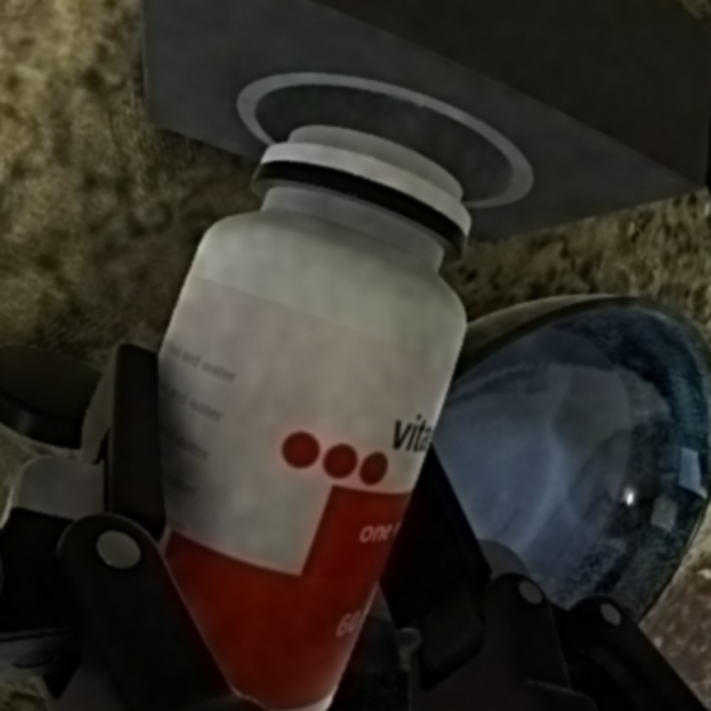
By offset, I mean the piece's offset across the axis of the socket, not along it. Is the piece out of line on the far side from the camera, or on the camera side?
On the camera side, 4 mm.

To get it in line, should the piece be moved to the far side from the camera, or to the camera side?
To the far side from the camera, 4 mm.

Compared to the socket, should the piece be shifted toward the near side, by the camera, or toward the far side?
Toward the far side, 4 mm.

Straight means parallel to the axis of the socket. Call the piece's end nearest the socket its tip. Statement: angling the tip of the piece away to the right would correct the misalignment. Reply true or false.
false

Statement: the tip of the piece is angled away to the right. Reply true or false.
true

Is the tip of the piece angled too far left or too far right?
Too far right
